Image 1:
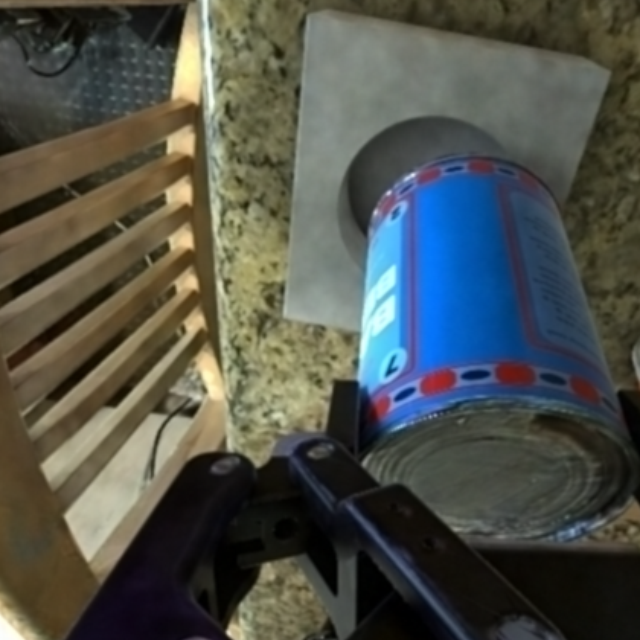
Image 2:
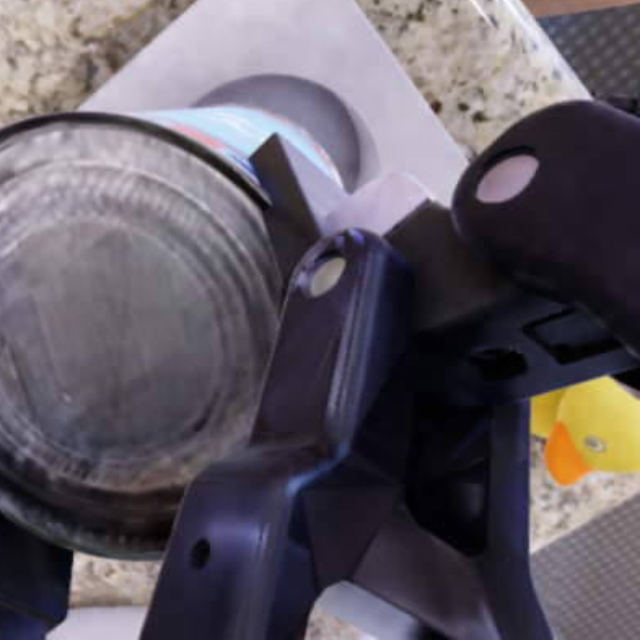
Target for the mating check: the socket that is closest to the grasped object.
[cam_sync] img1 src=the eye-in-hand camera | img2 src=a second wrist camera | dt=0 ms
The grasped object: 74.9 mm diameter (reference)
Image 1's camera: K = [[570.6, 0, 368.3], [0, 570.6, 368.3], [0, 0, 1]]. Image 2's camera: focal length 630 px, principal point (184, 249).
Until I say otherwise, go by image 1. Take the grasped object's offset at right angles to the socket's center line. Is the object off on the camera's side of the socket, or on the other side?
the other side
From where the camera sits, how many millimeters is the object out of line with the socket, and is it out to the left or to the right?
13.0 mm, to the right
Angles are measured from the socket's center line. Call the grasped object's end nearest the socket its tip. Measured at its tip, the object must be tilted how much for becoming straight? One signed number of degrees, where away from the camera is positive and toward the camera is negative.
+14°
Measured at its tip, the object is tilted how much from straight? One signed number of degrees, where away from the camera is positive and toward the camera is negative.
-14°
